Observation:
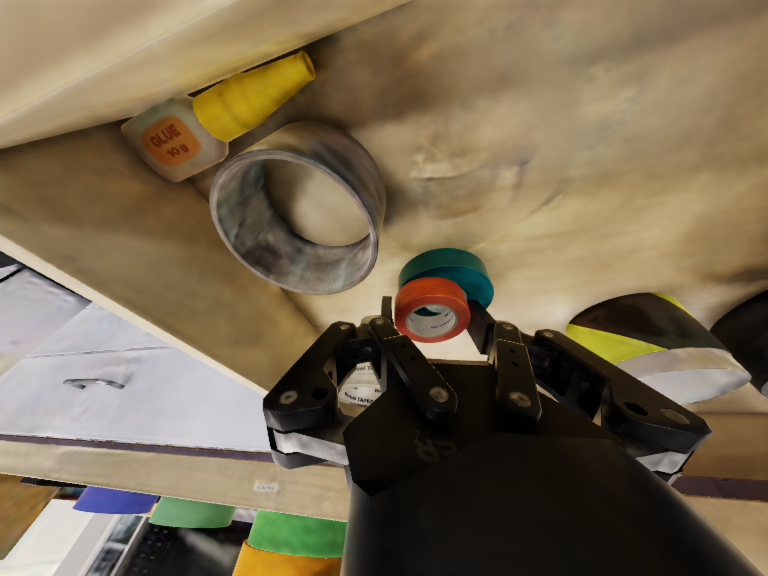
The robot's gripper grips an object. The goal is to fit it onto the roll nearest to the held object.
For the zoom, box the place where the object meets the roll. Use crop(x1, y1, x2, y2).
crop(280, 200, 510, 430)
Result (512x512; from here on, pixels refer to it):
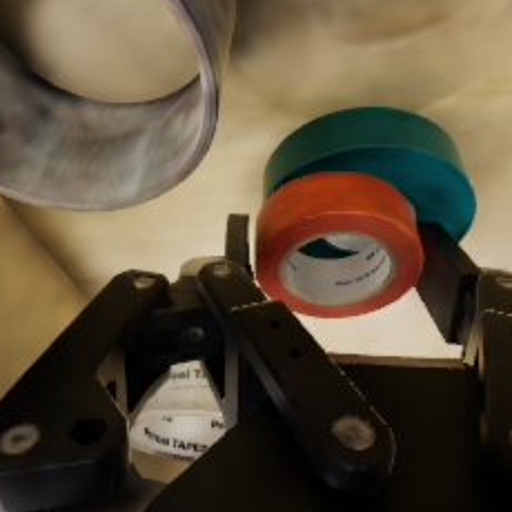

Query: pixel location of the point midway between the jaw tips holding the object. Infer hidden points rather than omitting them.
(330, 239)

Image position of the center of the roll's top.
(364, 224)

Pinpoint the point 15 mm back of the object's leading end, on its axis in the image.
(336, 262)

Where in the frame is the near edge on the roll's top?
(359, 147)

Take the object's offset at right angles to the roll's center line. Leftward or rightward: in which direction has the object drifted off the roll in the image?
Leftward

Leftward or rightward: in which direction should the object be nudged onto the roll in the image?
Rightward

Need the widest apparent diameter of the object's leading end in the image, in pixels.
157 px

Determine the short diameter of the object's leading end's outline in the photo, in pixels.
105 px

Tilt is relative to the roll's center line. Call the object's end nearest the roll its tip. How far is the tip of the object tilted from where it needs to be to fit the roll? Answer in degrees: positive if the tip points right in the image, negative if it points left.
-3°

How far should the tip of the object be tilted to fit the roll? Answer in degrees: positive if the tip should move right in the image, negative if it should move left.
+3°

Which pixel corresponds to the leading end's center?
(331, 228)

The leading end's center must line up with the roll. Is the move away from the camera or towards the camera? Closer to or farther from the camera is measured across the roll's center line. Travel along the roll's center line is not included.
Away

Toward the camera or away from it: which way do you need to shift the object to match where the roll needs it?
Away

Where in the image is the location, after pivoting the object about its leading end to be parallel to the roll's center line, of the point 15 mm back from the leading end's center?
(334, 264)

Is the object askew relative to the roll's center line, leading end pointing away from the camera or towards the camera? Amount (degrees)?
Away, 4 degrees

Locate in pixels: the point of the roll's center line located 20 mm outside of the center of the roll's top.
(371, 272)

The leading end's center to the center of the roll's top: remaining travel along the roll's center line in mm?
4.3 mm

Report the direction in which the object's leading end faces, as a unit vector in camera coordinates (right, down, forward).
[0.05, -0.67, 0.74]

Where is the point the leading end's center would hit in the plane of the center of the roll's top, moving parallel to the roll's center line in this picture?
(331, 218)
